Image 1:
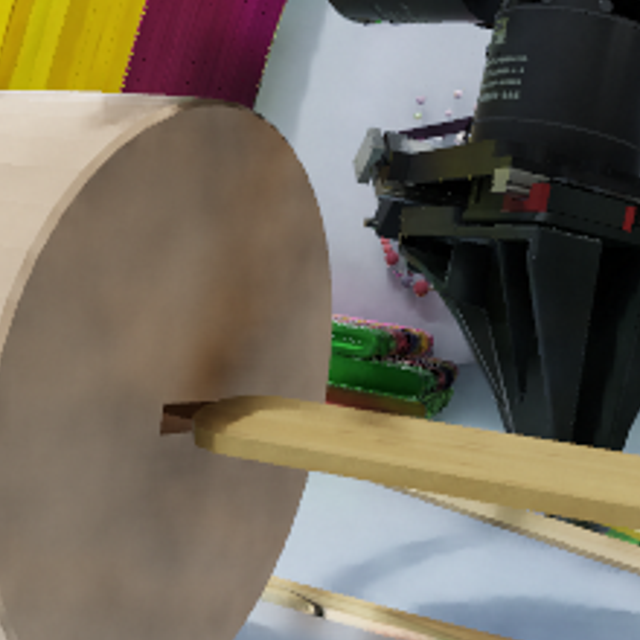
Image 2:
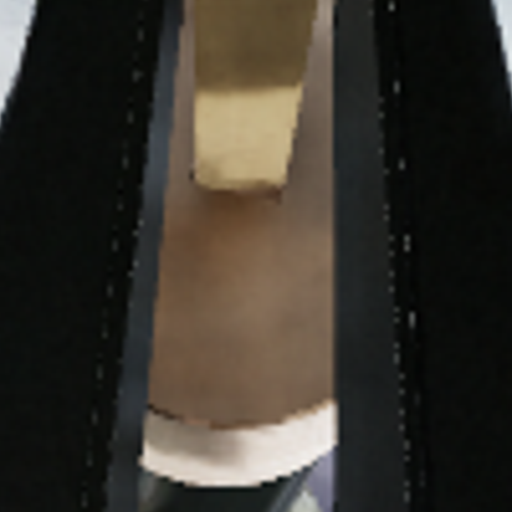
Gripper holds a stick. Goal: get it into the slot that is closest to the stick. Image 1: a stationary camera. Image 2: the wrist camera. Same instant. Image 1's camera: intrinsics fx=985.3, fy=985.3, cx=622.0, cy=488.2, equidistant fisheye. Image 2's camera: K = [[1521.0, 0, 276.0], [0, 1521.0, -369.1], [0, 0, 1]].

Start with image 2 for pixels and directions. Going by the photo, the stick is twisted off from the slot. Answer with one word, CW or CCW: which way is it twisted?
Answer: CCW
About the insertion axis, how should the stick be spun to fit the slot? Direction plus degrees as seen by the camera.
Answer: CW 15°
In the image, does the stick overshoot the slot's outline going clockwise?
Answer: No.
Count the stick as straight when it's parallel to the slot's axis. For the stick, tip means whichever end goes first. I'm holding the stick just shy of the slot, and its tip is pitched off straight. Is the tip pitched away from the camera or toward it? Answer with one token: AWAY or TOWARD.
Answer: AWAY
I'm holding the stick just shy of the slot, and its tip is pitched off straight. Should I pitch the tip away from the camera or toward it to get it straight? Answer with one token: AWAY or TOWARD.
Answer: TOWARD
